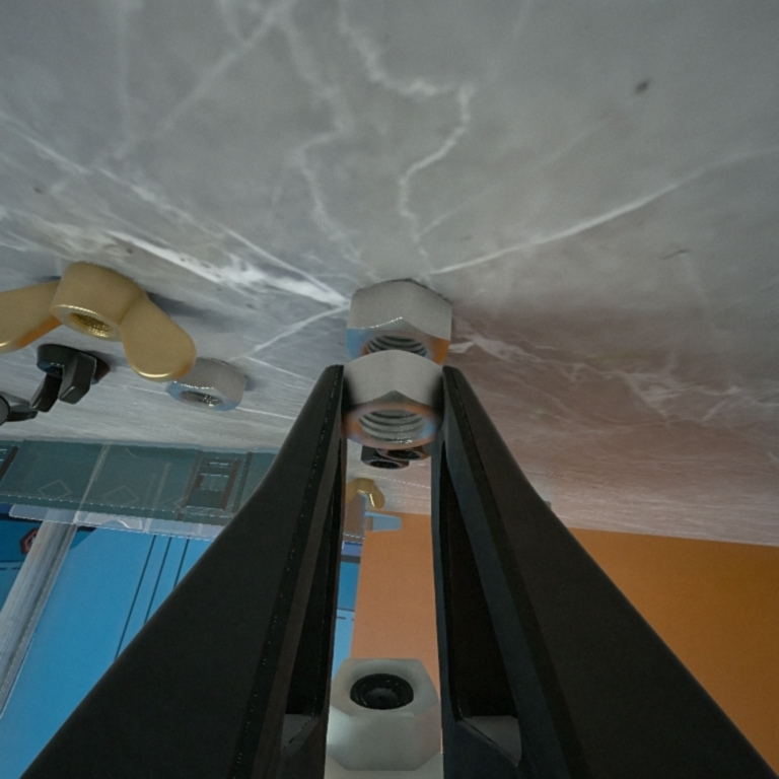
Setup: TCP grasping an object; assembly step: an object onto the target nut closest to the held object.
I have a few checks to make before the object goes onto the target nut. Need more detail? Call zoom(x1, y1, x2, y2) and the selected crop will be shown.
zoom(290, 300, 480, 490)
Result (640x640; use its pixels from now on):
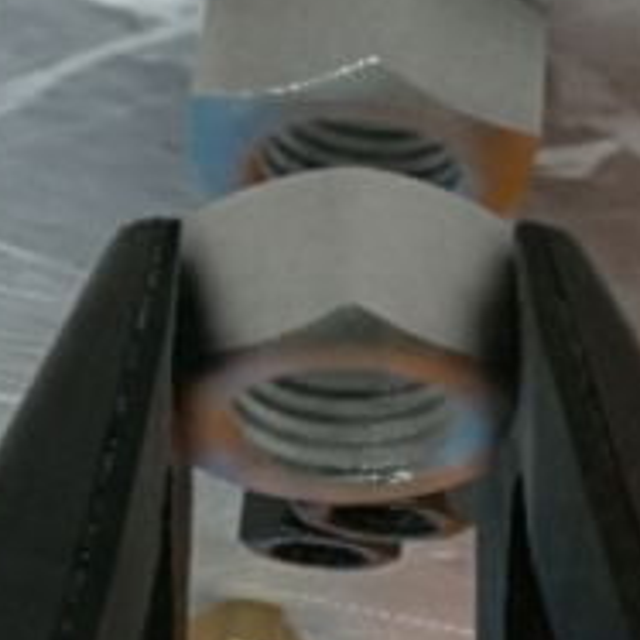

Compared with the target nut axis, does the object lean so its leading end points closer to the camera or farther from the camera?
Farther

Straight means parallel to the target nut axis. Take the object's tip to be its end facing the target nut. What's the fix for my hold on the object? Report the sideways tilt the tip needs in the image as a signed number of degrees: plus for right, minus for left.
5°

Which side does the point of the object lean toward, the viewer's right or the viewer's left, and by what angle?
The viewer's left, 5°
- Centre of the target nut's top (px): (356, 183)
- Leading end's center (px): (344, 272)
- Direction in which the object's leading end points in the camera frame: [0.01, -0.84, 0.54]
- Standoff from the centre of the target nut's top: 7 mm
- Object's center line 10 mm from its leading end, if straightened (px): (330, 411)
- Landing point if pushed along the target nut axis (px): (354, 184)
